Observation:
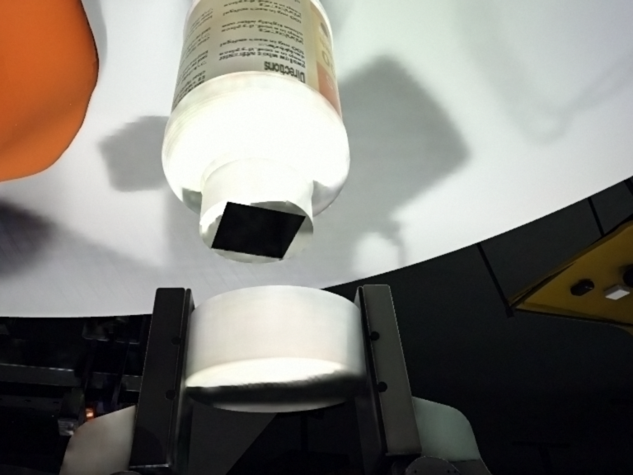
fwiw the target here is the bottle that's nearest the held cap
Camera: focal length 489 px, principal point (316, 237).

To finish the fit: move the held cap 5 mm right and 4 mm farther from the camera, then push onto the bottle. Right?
No. That move goes the wrong way. Swing the held cap's back end 4 deg closer to the camera, pivoting on its leading end. Move the held cap 5 mm left and 4 mm farther from the camera. Then push it straight on.
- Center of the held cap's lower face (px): (277, 323)
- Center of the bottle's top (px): (257, 232)
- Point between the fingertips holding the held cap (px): (275, 306)
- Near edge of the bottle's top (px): (256, 194)
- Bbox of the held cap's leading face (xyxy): [190, 285, 361, 352]
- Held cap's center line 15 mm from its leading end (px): (277, 389)
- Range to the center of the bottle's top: 13.4 cm
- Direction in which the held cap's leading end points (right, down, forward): [-0.04, -0.84, 0.53]
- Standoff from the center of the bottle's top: 30 mm
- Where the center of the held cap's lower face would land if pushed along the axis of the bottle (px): (275, 222)
